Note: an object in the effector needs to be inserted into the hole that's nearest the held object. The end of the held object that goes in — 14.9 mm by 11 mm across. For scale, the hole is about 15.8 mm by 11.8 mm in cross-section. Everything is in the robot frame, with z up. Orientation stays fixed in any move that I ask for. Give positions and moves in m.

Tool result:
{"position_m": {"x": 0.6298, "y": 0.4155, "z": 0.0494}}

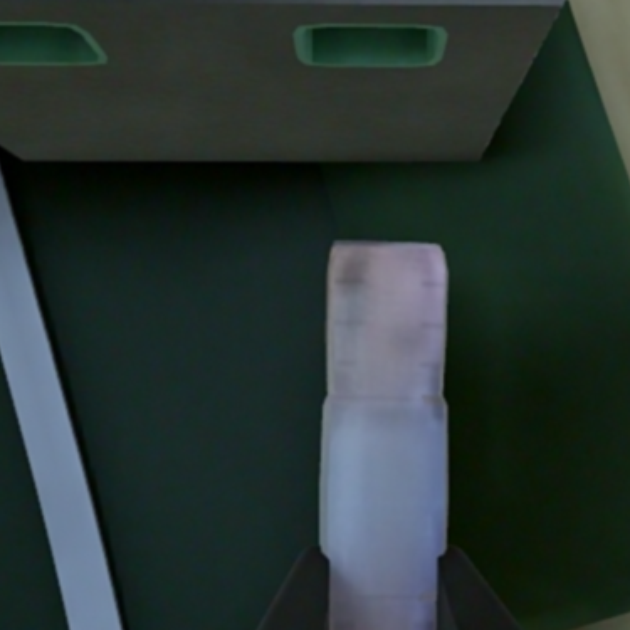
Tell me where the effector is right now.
{"x": 0.6298, "y": 0.4155, "z": 0.0494}
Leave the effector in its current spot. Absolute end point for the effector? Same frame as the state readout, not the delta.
{"x": 0.6298, "y": 0.4155, "z": 0.0494}
